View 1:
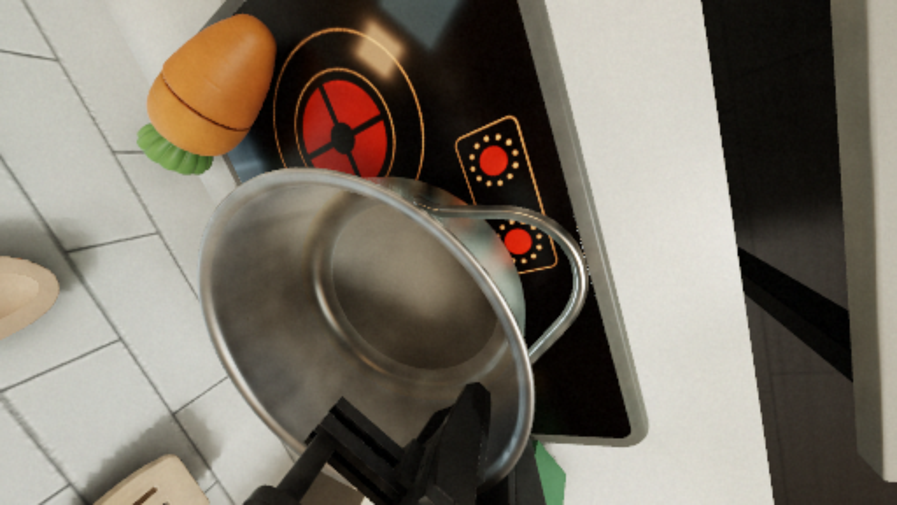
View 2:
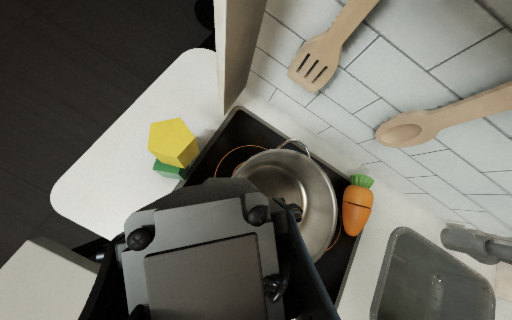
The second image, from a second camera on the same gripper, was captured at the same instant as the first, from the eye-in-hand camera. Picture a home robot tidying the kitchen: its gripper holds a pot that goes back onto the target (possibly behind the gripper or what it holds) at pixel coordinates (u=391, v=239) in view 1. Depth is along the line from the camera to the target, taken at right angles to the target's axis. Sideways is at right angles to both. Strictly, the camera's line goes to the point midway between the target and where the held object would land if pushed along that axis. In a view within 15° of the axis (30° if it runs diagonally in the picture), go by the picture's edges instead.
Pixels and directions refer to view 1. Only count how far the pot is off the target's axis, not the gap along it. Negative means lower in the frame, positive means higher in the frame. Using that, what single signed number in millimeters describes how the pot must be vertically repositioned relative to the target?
+27 mm

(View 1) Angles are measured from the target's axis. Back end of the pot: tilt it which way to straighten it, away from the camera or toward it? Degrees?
Away from the camera, 2.3°

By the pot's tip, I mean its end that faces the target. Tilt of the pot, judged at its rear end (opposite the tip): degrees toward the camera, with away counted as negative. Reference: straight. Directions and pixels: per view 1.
2.3°

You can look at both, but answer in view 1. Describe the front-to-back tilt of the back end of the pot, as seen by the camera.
Leaning toward the camera

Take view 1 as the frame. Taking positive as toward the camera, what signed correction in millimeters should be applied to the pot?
-3 mm
